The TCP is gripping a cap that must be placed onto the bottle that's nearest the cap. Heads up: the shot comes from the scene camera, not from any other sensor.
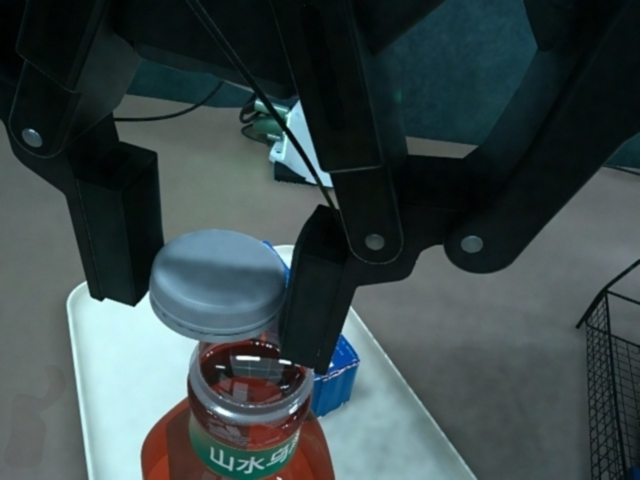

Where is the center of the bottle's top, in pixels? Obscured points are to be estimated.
[257, 336]
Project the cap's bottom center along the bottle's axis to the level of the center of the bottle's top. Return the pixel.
[217, 315]
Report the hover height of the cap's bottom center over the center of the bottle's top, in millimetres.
9.6 mm
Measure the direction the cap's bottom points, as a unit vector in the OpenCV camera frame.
[-0.22, 0.81, 0.54]
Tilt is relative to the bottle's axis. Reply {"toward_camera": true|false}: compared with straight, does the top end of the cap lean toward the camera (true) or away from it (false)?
{"toward_camera": false}
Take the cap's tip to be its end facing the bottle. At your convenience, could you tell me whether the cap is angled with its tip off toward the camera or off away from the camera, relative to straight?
Toward
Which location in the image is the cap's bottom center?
[218, 294]
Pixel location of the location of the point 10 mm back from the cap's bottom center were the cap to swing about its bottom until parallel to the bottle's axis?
[219, 269]
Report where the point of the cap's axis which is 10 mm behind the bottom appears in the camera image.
[221, 269]
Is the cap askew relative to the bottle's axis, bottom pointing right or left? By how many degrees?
left, 3.0 degrees
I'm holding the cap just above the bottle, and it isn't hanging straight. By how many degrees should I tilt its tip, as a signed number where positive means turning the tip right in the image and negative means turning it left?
3.0°
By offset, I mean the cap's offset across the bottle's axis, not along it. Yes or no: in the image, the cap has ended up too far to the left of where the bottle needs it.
Yes
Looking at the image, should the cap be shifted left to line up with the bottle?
No
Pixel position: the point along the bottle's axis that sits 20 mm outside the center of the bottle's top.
[263, 290]
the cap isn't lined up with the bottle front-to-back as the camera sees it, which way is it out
back, away from the camera
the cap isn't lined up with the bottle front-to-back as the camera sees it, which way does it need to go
forward, toward the camera
